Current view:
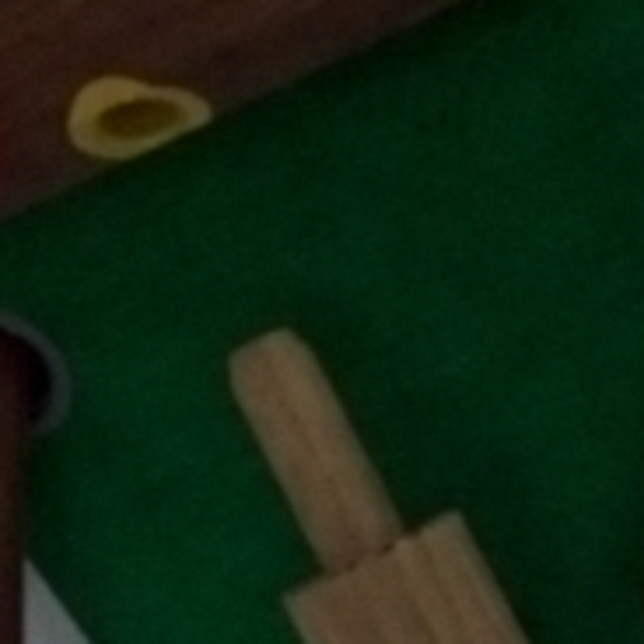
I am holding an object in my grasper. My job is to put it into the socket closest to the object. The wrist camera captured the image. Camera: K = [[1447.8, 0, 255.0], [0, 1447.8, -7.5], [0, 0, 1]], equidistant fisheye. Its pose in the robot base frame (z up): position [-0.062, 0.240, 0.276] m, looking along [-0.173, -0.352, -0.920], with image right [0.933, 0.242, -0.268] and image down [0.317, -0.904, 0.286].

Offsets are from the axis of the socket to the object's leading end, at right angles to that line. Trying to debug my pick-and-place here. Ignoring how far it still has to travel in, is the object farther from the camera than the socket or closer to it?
Farther

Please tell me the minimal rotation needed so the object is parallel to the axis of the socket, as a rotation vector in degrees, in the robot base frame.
[-8, -16, -6]

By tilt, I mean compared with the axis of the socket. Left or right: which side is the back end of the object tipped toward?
Right

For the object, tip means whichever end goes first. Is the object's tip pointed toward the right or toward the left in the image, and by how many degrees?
Toward the left, 16°

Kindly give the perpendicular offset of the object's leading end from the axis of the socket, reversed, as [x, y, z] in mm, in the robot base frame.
[-6.5, -1.7, 3.7]

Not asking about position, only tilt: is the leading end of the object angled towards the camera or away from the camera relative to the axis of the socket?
Towards

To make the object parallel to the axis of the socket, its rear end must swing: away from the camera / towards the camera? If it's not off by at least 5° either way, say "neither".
Towards

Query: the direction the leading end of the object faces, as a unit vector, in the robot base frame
[-0.74, 0.53, -0.43]
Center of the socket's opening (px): x=139, y=123
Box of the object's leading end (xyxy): [224, 325, 292, 359]
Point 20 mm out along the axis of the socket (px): x=169, y=311
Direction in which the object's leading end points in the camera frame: [-0.45, -0.83, 0.33]
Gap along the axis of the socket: 24.1 mm
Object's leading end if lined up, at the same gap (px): x=176, y=352
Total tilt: 19°
